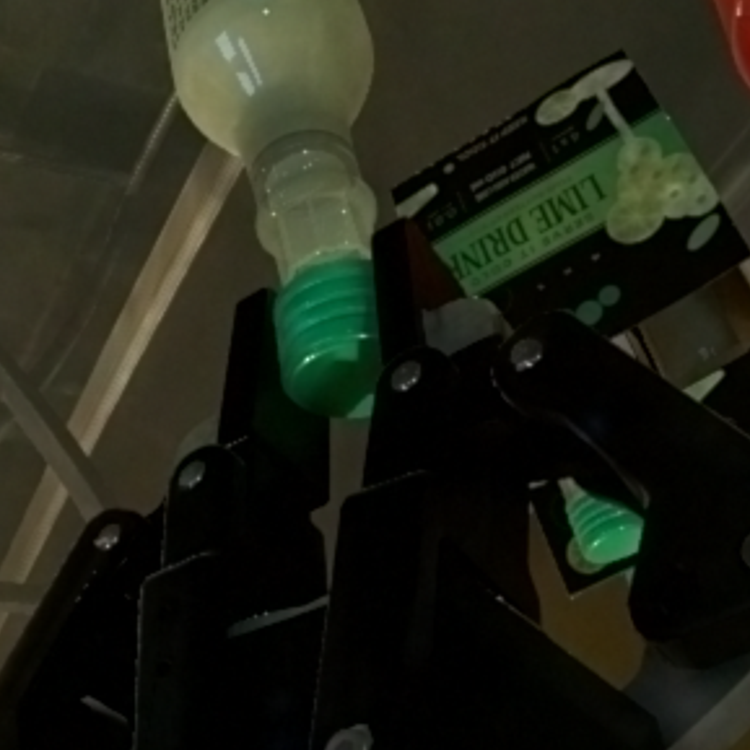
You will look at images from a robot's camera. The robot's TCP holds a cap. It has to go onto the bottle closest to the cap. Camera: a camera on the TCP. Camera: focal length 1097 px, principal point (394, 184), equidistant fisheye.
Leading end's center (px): (344, 301)
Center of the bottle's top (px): (333, 278)
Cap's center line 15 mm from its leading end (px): (355, 370)
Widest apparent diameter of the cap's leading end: 143 px
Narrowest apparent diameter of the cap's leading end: 87 px
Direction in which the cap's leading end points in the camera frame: [-0.15, -0.71, 0.68]
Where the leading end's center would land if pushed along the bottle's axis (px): (327, 241)
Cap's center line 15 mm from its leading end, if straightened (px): (364, 368)
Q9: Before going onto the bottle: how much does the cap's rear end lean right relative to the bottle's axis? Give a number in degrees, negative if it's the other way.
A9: -6
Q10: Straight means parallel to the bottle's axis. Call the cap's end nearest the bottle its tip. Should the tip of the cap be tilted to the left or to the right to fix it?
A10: The tip should be tilted to the left.
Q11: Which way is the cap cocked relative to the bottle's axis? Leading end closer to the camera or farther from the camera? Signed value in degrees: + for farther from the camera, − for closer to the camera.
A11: 0
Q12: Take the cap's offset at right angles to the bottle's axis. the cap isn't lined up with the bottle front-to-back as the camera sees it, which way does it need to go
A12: back, away from the camera
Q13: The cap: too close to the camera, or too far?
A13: Too close
